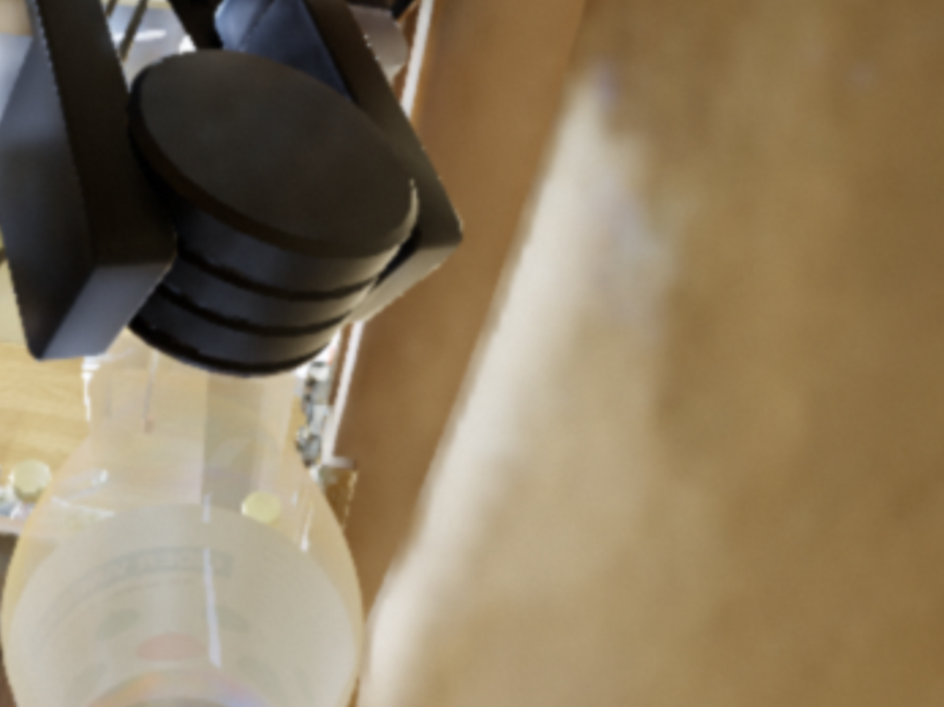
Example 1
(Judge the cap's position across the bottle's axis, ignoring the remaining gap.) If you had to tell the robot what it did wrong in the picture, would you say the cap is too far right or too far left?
I'd say it's too far right.
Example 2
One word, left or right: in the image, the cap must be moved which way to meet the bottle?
left
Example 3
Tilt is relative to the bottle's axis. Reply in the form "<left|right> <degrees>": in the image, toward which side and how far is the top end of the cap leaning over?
right 18
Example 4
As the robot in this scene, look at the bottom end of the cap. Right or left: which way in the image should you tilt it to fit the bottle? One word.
right
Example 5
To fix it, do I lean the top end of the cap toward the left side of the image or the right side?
Left side
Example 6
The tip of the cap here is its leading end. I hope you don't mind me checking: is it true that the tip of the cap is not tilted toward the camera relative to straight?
Yes
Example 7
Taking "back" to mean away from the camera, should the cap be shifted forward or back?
forward
